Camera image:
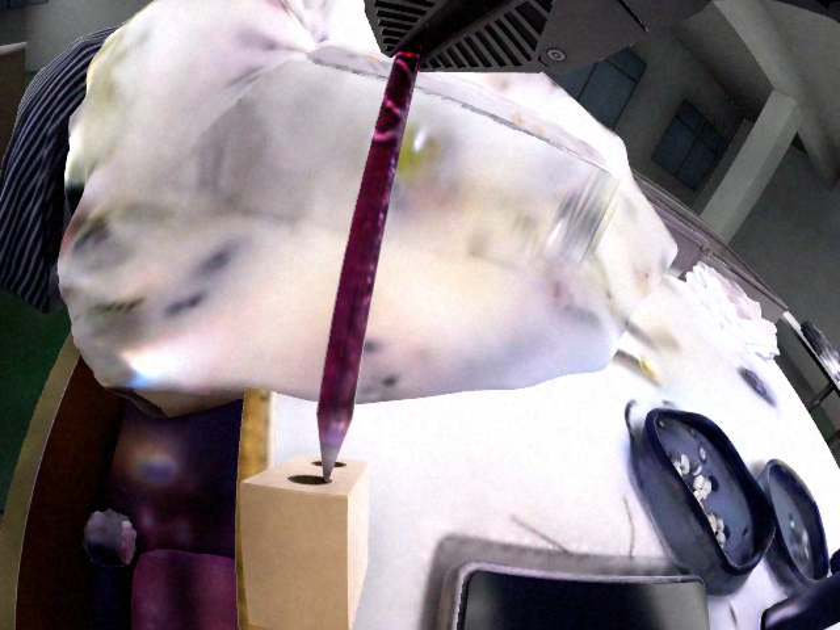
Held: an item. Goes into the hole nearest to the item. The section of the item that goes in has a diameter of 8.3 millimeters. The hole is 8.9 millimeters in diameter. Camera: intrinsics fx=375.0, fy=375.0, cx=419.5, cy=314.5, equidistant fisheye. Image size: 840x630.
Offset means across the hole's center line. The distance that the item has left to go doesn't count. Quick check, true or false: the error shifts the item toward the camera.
True

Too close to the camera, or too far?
Too close.

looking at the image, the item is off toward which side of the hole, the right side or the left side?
the right side

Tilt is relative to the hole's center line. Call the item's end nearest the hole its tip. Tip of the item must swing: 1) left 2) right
2

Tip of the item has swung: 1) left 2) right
1

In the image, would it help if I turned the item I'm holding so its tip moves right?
Yes
